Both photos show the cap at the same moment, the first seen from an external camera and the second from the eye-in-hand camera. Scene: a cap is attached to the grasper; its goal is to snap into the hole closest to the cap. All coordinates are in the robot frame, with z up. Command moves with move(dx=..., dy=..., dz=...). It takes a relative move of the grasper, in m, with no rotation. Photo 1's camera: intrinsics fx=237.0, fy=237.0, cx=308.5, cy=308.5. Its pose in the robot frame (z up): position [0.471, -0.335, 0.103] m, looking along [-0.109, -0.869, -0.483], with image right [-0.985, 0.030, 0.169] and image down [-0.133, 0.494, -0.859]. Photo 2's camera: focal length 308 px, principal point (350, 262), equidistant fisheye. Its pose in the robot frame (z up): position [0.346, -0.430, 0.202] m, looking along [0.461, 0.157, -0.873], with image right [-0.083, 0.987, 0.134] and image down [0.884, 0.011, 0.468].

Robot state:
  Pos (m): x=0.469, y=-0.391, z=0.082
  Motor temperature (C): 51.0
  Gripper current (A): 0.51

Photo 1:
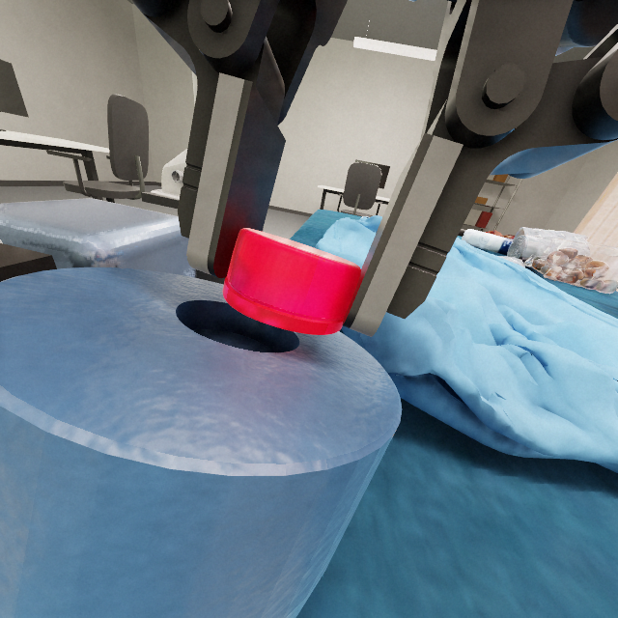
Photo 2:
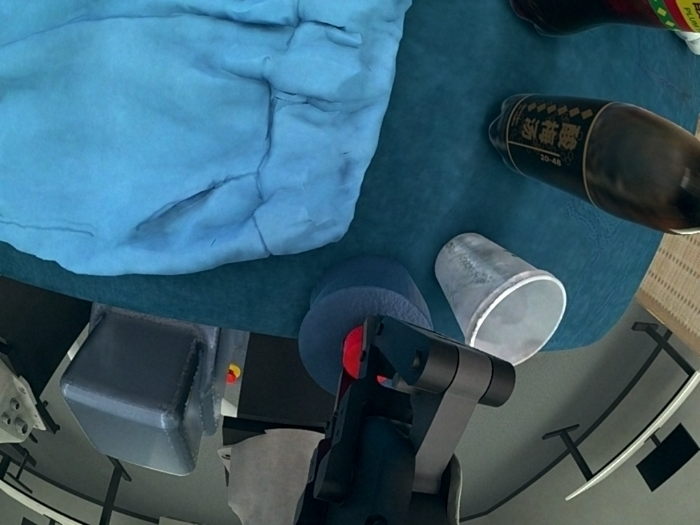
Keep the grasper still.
move(dx=0.000, dy=0.000, dz=0.000)
